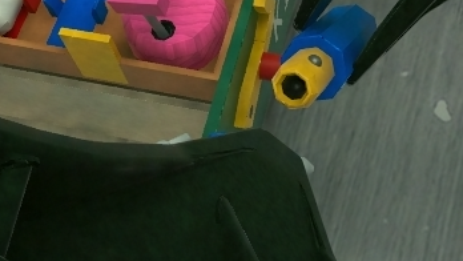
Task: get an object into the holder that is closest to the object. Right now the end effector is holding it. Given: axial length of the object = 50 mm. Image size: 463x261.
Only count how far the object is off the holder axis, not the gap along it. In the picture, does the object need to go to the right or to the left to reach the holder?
It needs to go to the left.
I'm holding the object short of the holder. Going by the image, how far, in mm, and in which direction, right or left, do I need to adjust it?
9.1 mm, left
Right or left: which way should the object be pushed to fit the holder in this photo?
It should be pushed to the left.
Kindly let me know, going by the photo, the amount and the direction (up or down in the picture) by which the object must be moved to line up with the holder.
Up, 12.3 mm
